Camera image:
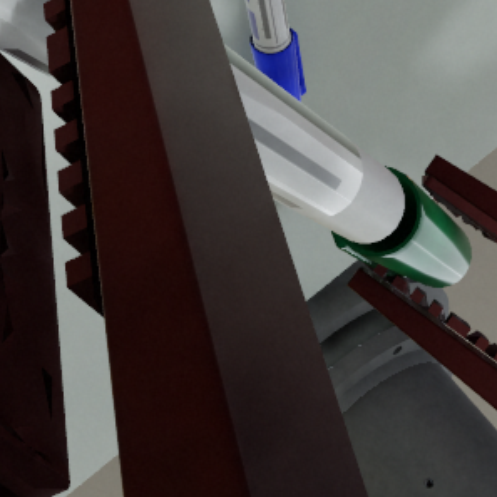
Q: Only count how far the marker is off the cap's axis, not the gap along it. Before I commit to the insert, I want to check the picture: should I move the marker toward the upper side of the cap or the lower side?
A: Move it toward the upper side in the picture.

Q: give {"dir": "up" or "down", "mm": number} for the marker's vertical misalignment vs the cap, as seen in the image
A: {"dir": "down", "mm": 1}

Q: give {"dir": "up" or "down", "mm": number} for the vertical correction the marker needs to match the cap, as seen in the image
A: {"dir": "up", "mm": 1}

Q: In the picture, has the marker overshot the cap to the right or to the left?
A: It has overshot to the right.

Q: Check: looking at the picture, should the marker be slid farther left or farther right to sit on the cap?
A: Farther left

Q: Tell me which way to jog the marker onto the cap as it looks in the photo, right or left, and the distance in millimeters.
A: Left, 2 millimeters
